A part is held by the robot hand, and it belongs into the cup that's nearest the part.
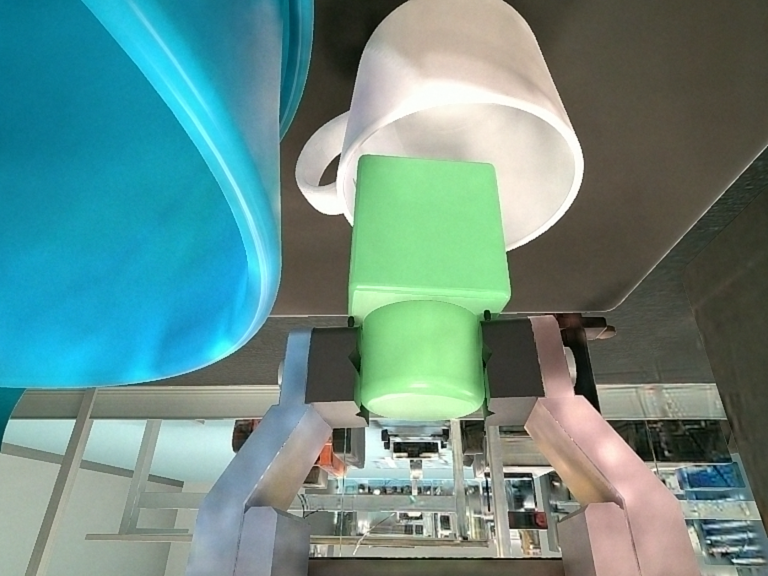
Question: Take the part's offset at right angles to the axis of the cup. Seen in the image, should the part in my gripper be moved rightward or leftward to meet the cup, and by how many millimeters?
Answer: Rightward, 9 mm
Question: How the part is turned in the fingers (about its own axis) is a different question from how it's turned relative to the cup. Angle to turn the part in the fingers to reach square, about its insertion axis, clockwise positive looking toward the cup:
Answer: -11°
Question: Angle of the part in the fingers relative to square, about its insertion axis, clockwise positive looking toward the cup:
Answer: +11°
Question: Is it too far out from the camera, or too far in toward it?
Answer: Too far in toward the camera, 3 mm.
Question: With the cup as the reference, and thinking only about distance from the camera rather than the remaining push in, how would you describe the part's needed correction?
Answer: Further from the camera
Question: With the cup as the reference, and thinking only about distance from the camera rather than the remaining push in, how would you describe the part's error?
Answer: Closer to the camera than the target
